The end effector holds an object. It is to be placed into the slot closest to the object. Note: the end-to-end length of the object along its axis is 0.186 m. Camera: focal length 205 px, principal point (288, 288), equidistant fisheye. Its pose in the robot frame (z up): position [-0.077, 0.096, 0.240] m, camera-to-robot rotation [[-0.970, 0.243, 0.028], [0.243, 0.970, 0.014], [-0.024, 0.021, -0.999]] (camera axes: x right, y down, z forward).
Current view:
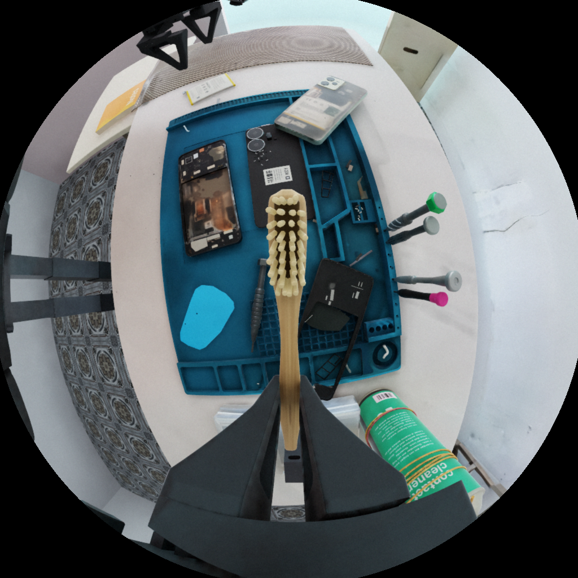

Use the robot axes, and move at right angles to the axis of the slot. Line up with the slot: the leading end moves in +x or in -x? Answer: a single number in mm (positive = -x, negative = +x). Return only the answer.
2.5
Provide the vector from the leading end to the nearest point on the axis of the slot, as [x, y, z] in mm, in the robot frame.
[-2.5, 0.6, -9.2]
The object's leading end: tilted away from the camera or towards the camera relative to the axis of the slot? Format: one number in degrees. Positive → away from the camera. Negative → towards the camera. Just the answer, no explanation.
26
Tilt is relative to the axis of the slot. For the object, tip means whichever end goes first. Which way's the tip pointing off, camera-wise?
Away from the camera.
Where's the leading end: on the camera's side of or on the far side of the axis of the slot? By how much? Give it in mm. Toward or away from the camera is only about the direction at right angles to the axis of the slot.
9.1 mm to the camera's side
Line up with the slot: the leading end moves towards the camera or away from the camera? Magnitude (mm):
9.1 mm away
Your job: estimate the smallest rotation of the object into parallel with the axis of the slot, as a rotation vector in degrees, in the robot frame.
[25, -6, 1]
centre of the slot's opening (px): (294, 457)
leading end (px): (290, 449)
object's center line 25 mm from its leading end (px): (290, 440)
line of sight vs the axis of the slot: 42°
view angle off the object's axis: 18°
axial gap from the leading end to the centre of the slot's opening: 21.9 mm
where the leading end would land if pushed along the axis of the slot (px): (291, 464)
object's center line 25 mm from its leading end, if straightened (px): (290, 429)
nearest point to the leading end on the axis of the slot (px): (293, 442)
